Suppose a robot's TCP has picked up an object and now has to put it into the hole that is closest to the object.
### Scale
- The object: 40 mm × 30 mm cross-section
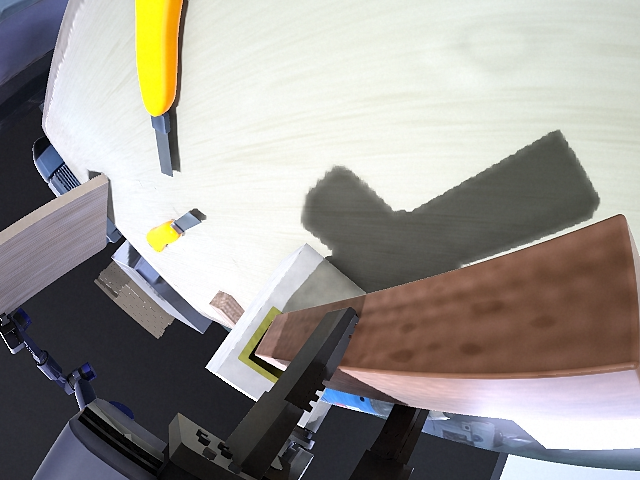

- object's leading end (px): (290, 349)
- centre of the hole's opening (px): (288, 355)
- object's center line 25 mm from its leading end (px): (305, 350)
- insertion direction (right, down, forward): [-0.46, 0.31, 0.83]
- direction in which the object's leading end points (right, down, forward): [-0.45, 0.28, 0.85]
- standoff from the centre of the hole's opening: 3 mm
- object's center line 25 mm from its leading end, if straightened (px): (306, 349)
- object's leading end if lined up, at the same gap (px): (290, 355)
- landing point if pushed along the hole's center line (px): (288, 349)
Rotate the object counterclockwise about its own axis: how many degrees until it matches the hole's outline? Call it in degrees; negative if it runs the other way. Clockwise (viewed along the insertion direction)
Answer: -5
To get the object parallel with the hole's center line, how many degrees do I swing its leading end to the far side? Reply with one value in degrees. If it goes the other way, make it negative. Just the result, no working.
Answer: -1
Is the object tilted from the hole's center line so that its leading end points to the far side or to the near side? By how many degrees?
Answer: 1 deg to the far side
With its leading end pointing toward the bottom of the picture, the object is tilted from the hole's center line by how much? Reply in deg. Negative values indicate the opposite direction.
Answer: -1
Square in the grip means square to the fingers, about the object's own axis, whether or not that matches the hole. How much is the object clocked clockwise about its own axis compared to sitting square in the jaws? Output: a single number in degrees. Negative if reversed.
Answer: -6
